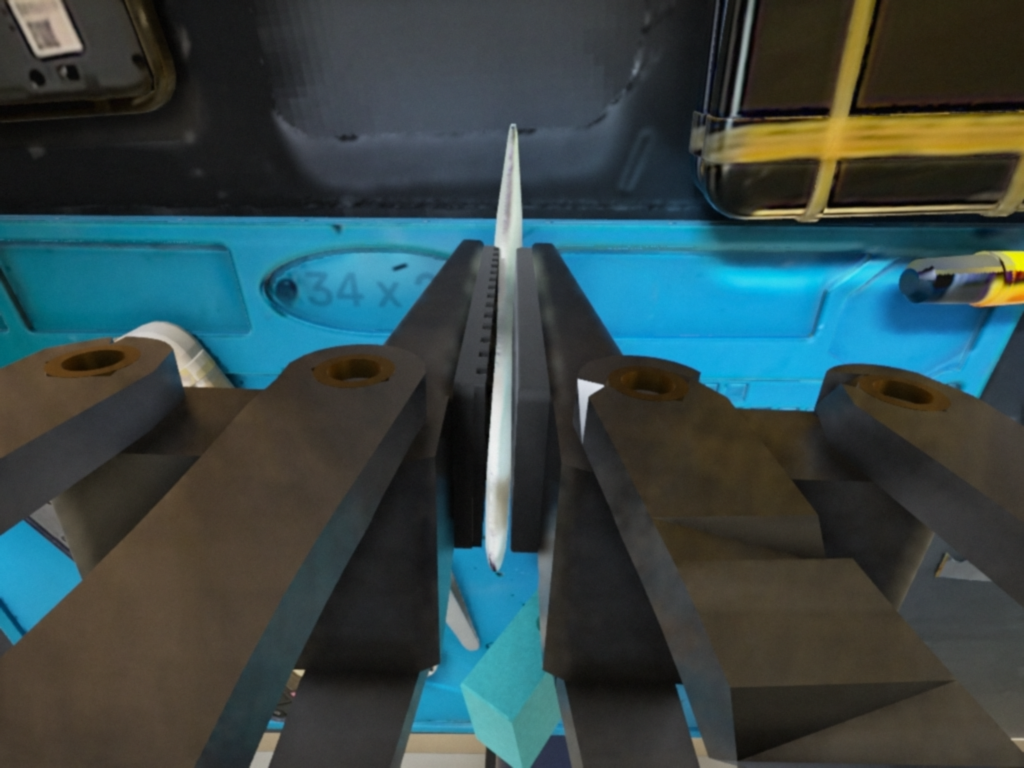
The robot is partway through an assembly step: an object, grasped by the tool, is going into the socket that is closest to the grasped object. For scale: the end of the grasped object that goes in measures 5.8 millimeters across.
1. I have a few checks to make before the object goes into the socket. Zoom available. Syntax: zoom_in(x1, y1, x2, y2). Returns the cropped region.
zoom_in(430, 480, 610, 660)
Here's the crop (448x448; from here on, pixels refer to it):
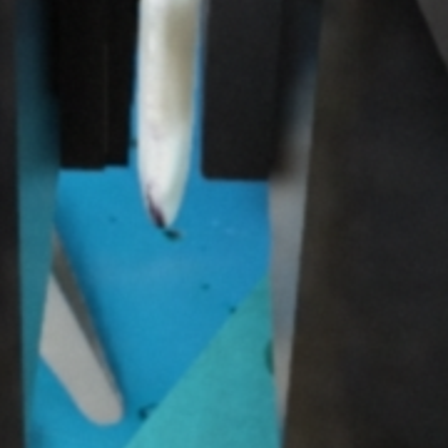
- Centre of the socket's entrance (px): (292, 355)
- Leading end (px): (161, 222)
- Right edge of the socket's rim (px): (322, 349)
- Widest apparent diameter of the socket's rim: 59 px
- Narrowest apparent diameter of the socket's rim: 53 px
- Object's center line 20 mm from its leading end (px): (166, 106)
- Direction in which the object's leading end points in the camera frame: [-0.04, 0.82, 0.57]
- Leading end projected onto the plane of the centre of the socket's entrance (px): (170, 267)
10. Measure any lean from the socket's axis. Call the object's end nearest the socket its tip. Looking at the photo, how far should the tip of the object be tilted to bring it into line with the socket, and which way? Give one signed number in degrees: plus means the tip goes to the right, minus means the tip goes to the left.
9°
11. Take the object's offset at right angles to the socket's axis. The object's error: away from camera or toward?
Away from the camera.
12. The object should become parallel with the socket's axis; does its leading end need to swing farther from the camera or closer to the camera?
Closer
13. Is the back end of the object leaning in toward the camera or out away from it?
toward
